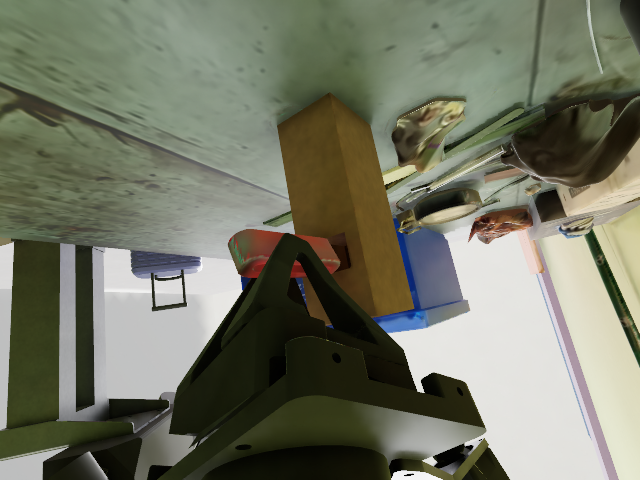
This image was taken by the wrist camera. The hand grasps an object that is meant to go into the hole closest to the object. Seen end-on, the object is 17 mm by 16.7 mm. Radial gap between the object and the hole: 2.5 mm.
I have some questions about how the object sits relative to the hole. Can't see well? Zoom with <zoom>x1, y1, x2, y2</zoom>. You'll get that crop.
<zoom>250, 200, 400, 350</zoom>
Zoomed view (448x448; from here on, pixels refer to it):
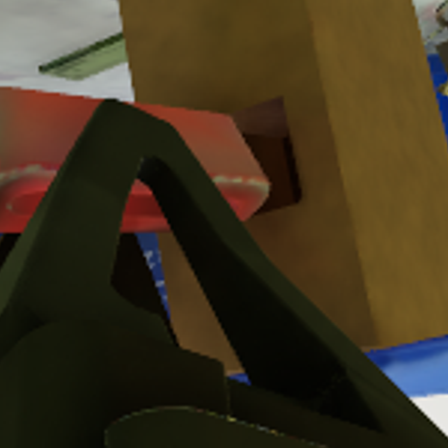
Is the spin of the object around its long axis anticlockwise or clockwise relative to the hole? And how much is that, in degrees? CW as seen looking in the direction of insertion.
Anticlockwise, 24°
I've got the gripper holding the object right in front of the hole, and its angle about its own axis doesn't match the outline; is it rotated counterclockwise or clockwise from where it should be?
It's rotated 24° counterclockwise from where it should be.
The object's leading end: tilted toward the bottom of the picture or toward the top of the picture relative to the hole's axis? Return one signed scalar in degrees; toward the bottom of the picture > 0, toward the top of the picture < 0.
-1
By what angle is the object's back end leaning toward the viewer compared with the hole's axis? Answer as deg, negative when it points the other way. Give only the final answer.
-9
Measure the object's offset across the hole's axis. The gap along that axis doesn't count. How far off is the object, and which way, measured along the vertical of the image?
2.8 mm toward the bottom
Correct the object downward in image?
No
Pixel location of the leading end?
(242, 176)
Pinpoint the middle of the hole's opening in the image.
(247, 162)
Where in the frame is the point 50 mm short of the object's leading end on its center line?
(38, 163)
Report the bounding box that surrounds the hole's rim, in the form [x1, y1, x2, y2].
[194, 95, 303, 226]
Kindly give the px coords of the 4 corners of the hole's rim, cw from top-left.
(194, 125), (282, 95), (303, 202), (213, 226)
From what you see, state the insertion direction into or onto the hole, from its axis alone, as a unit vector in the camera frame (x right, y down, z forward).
[0.58, 0.09, 0.81]
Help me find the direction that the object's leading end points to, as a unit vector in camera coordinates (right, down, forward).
[0.70, 0.08, 0.71]
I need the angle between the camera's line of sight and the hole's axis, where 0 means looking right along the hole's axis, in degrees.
33°
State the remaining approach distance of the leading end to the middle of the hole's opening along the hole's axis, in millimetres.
1.5 mm
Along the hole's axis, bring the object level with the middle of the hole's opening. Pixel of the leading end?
(246, 176)
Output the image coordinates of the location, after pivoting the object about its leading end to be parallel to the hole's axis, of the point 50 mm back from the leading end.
(70, 162)
